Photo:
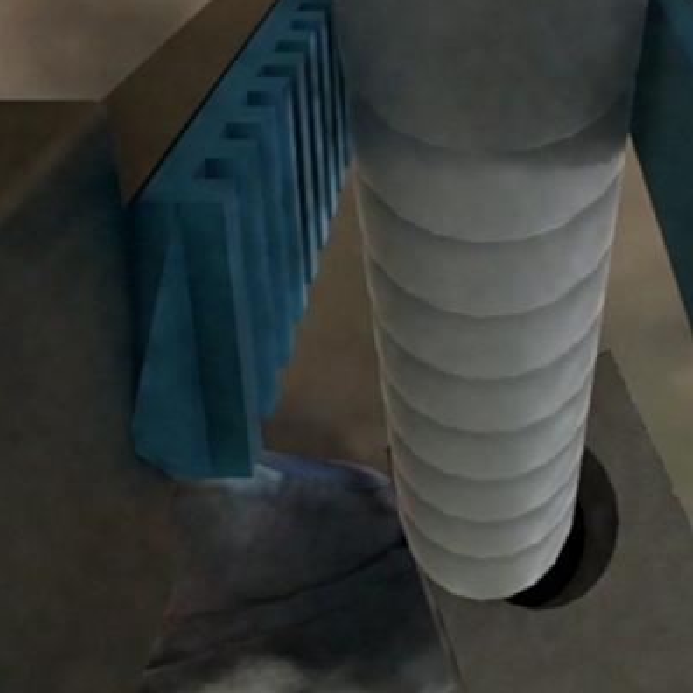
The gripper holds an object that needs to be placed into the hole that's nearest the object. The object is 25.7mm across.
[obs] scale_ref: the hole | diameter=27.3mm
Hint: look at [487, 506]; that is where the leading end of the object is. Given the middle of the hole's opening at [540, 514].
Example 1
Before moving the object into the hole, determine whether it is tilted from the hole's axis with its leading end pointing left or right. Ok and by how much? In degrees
right, 4 deg
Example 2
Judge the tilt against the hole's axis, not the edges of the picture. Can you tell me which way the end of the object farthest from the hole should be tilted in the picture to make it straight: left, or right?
Right
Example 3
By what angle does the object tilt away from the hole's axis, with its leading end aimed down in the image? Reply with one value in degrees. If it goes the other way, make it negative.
18
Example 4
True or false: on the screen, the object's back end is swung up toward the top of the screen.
True
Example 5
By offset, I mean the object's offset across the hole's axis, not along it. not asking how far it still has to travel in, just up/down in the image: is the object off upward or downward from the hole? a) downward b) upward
a
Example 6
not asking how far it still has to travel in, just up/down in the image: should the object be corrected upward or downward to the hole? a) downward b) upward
b
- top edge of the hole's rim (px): [539, 427]
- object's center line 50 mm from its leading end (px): [487, 318]
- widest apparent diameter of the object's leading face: 177 px
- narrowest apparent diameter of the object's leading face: 166 px
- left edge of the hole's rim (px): [459, 513]
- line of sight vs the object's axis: 23 deg
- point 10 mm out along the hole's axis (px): [547, 509]
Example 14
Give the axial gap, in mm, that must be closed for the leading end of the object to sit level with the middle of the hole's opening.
Hard to tell when looking along the axis: about 13 to 32 mm. A side view would help.
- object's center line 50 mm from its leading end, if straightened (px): [520, 461]
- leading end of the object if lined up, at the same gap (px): [556, 502]
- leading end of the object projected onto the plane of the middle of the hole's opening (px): [478, 518]
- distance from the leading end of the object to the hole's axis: 11 mm
